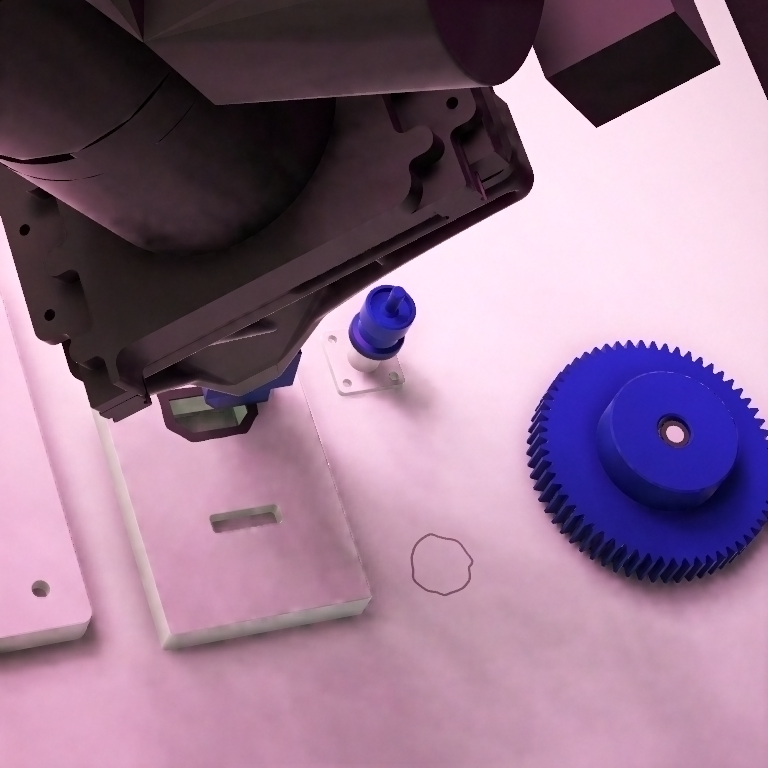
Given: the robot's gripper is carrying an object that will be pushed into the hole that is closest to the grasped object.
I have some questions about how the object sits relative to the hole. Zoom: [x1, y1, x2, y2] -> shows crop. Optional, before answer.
[120, 290, 370, 540]
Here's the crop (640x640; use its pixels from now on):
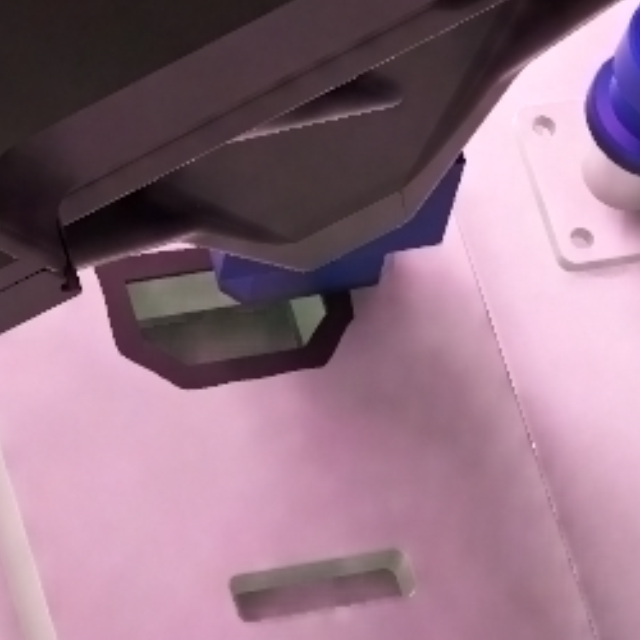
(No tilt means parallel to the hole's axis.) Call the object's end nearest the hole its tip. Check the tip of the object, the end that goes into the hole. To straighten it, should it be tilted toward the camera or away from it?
Toward the camera
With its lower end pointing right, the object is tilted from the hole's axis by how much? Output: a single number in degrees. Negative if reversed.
5
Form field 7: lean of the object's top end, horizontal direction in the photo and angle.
Left, 5°
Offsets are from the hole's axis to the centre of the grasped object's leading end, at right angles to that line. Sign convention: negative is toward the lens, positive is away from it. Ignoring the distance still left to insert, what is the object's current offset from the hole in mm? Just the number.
7.0
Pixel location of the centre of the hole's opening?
x=231, y=311
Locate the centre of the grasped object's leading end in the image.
x=301, y=258
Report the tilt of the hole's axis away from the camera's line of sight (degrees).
31°
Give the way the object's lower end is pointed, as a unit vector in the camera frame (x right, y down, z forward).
[-0.16, 0.46, 0.87]
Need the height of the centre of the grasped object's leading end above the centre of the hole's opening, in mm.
2.1 mm
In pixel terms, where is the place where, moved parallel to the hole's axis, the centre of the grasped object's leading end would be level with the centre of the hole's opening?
x=296, y=270
